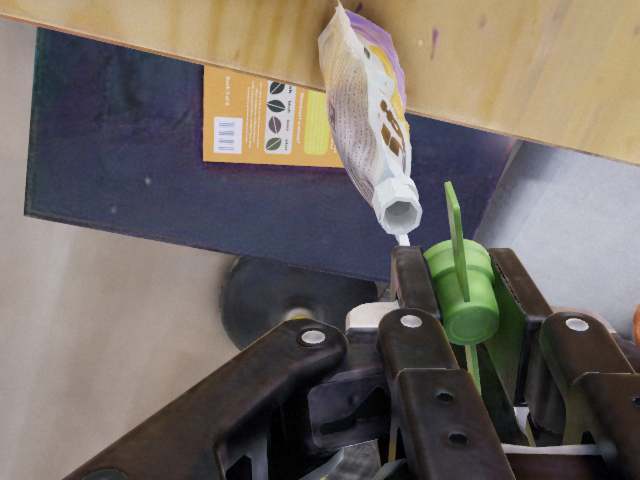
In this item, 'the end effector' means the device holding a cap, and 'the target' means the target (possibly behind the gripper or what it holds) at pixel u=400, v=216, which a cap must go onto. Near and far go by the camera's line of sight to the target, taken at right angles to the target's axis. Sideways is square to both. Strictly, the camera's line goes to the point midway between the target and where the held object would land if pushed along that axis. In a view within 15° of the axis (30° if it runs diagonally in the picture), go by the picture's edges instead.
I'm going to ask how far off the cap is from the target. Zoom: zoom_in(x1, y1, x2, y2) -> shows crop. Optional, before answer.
zoom_in(370, 170, 570, 370)
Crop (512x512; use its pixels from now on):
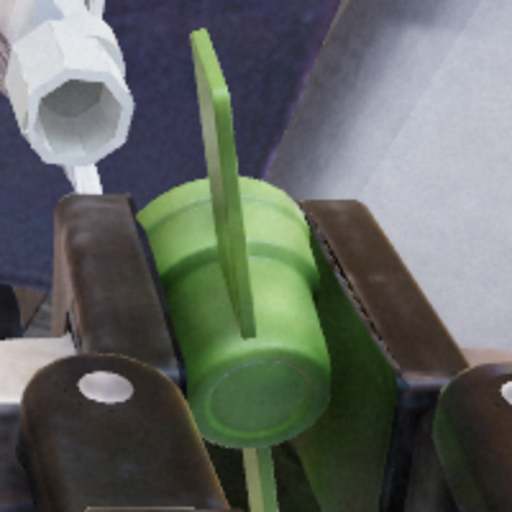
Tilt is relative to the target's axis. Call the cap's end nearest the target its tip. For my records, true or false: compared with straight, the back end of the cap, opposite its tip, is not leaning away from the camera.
False
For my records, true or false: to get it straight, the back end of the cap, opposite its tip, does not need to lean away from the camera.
True
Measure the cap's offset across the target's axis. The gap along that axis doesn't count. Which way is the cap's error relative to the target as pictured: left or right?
Right
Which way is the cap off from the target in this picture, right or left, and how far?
Right, 7 mm
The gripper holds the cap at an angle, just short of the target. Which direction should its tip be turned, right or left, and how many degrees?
Left, 4 degrees
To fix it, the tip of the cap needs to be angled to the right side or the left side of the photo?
It needs to be angled to the left side.
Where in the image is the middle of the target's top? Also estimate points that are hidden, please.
(77, 118)
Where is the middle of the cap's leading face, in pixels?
(210, 247)
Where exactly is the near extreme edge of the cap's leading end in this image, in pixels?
(183, 181)
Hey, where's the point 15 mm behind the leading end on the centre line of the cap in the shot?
(248, 360)
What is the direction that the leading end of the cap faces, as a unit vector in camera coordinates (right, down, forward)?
[-0.07, -0.63, 0.77]
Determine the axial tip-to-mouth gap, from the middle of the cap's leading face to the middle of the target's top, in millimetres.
28
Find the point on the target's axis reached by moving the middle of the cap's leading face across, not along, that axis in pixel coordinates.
(130, 257)
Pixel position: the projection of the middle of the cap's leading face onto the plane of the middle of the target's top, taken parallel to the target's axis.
(147, 110)
